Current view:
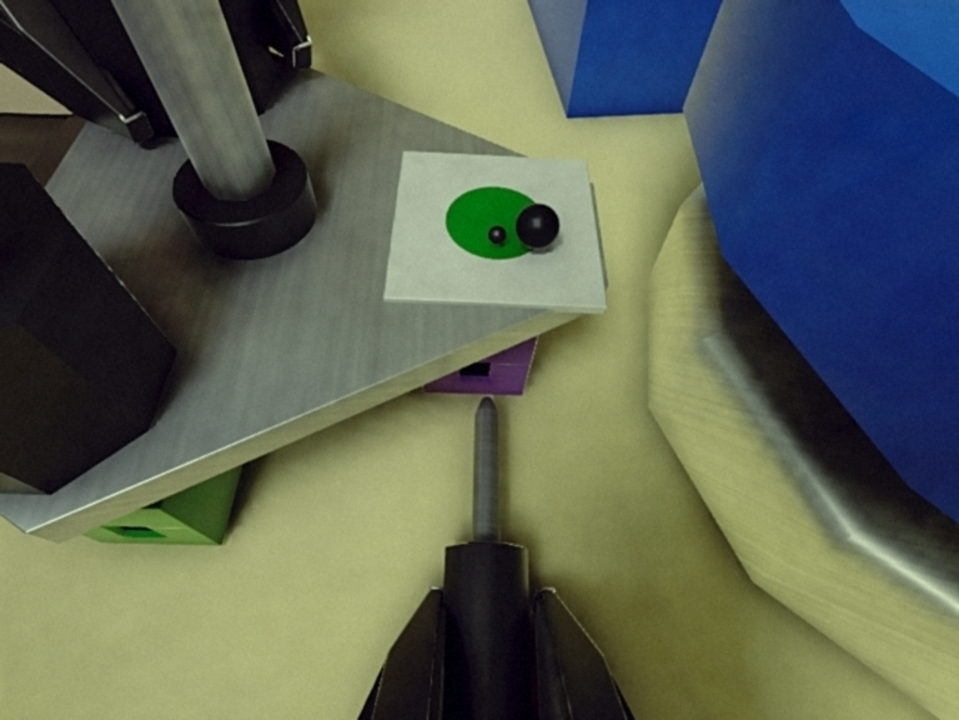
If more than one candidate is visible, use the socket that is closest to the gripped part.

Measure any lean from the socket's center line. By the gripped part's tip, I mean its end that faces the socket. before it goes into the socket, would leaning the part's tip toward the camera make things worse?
yes
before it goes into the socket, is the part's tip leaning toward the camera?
yes
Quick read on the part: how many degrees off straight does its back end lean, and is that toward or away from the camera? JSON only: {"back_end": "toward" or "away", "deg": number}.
{"back_end": "away", "deg": 1.7}
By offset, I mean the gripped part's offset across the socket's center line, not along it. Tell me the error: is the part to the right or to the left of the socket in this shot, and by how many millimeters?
To the right, 2.5 millimeters
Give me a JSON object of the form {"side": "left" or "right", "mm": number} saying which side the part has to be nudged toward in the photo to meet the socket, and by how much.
{"side": "left", "mm": 2.5}
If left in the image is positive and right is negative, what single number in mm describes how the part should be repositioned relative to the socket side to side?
+2.5 mm
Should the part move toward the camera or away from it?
toward
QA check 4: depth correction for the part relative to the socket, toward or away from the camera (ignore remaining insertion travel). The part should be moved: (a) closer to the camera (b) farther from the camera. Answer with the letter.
a
